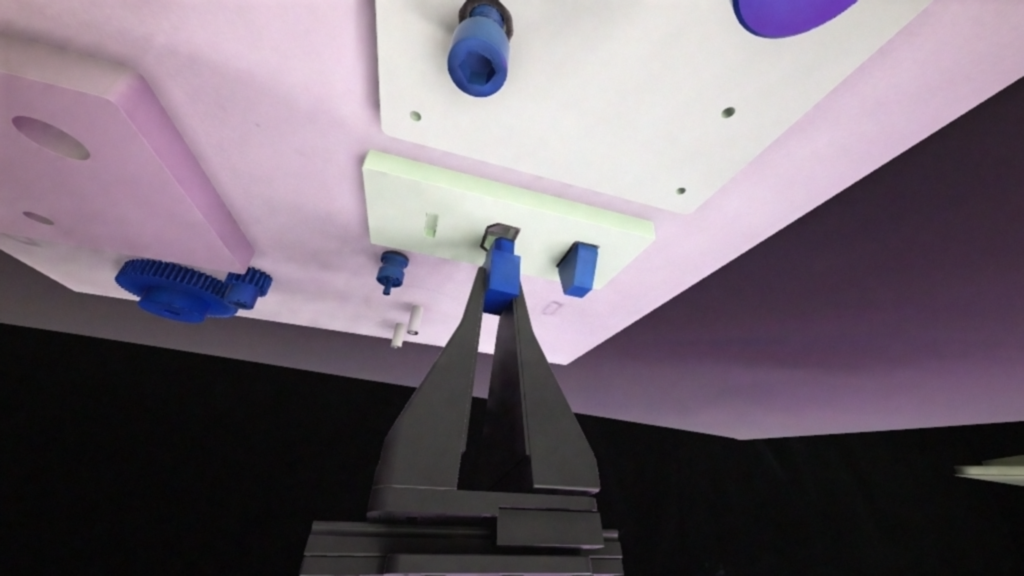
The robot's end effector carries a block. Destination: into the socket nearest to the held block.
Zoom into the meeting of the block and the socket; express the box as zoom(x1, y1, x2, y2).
zoom(450, 180, 580, 310)
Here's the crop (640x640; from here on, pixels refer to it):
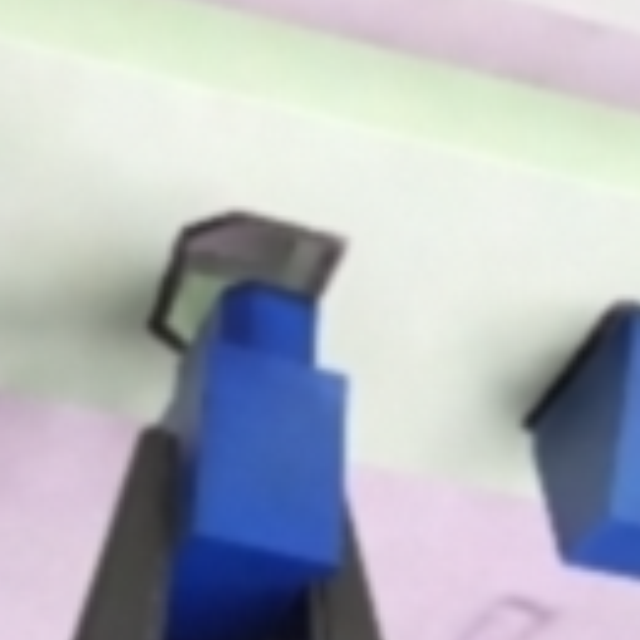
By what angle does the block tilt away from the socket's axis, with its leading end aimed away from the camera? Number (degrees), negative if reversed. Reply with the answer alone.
+1.2
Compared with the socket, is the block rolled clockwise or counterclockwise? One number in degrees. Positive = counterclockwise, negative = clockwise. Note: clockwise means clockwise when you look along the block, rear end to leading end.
-5.6
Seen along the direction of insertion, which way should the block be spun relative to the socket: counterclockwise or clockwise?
It should be spun counterclockwise.
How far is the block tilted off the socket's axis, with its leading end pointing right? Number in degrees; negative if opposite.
-1.1
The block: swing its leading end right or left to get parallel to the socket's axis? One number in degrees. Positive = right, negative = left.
+1.1
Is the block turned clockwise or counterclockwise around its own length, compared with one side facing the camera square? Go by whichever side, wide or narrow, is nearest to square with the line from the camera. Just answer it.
clockwise
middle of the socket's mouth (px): (239, 295)
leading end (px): (241, 337)
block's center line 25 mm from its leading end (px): (222, 591)
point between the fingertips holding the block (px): (231, 487)
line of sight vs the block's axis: 54.6°
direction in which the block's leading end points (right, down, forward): [0.04, -0.87, 0.49]
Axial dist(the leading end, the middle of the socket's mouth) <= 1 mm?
no
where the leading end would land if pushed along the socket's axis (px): (245, 298)
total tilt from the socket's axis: 1.6°
